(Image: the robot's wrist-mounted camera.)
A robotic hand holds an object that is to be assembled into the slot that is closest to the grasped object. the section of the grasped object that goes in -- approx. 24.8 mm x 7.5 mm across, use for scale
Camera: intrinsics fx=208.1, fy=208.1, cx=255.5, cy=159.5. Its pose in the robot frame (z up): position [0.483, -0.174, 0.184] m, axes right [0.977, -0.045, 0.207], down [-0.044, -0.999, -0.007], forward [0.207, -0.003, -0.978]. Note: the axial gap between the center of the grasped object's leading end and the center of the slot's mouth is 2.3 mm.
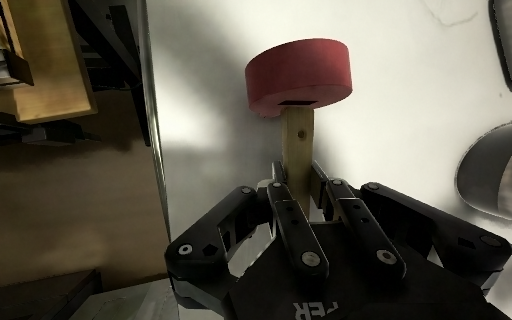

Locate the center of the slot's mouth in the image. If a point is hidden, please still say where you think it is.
(298, 102)
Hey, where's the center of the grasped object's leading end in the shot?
(297, 107)
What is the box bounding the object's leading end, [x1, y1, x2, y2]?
[280, 106, 313, 108]
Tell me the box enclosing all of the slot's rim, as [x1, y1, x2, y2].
[276, 100, 319, 105]
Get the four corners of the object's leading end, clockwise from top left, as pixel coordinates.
(280, 107), (286, 106), (313, 107), (307, 108)
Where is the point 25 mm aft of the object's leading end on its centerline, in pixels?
(298, 142)
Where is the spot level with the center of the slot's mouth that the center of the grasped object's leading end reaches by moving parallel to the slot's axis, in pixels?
(297, 104)
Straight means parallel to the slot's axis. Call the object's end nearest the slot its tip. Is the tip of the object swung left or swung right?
It's swung right.
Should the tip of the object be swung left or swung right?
It should be swung left.
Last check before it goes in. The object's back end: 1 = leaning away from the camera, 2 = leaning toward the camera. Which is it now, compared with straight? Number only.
1
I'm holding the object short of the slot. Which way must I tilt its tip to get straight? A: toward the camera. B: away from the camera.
B
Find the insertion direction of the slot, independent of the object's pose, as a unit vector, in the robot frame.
[-0.07, 1.00, 0.00]
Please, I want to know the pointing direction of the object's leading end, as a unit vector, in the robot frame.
[-0.02, 1.00, 0.10]
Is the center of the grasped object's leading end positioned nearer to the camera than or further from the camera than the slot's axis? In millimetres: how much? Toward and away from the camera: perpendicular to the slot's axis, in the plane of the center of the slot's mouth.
Unclear from this view: somewhere between 5 mm nearer and 9 mm further. I'd look again from closer, or from another side.
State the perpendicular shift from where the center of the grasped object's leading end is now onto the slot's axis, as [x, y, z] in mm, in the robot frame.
[-0.6, 0.0, 3.2]
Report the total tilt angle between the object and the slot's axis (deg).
6°
